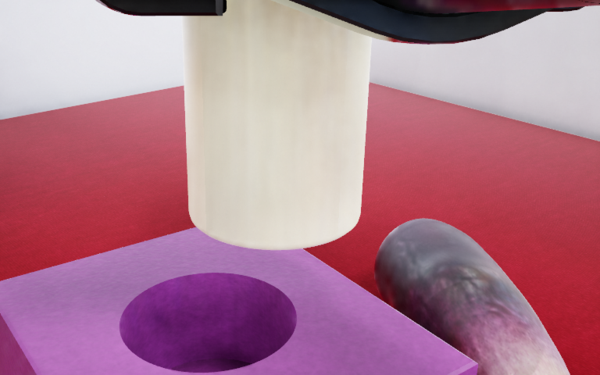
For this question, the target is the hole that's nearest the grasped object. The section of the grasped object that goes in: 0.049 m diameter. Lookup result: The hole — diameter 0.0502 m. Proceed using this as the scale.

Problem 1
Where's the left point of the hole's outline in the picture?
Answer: (120, 318)
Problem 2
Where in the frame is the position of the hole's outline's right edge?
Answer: (296, 314)
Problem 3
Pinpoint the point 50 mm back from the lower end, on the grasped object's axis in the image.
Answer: (277, 39)
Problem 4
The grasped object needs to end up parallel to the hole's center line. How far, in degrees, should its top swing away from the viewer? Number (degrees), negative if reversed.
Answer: -1.4
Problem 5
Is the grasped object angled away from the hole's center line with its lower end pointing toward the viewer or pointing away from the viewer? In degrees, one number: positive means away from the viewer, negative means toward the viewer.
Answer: -1.4
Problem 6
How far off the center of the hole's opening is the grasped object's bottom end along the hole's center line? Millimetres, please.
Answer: 27.2 mm
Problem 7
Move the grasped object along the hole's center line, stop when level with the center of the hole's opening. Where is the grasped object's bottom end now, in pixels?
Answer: (273, 295)
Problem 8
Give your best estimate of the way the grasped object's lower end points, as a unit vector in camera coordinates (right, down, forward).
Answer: [-0.03, 0.93, 0.37]
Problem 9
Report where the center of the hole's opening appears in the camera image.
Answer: (209, 316)
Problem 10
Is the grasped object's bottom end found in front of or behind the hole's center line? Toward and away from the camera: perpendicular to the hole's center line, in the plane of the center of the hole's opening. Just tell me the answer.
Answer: behind
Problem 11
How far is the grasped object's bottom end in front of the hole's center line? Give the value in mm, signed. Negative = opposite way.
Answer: -10.8
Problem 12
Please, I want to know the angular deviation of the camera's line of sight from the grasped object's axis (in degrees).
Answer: 66.2°
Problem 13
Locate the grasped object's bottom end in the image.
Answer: (275, 214)
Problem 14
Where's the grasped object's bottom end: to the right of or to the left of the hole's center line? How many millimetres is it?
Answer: right, 19.0 mm
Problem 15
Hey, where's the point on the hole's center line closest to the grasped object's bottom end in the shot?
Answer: (207, 232)
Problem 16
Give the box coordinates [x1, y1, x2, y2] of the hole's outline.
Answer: [119, 272, 296, 372]
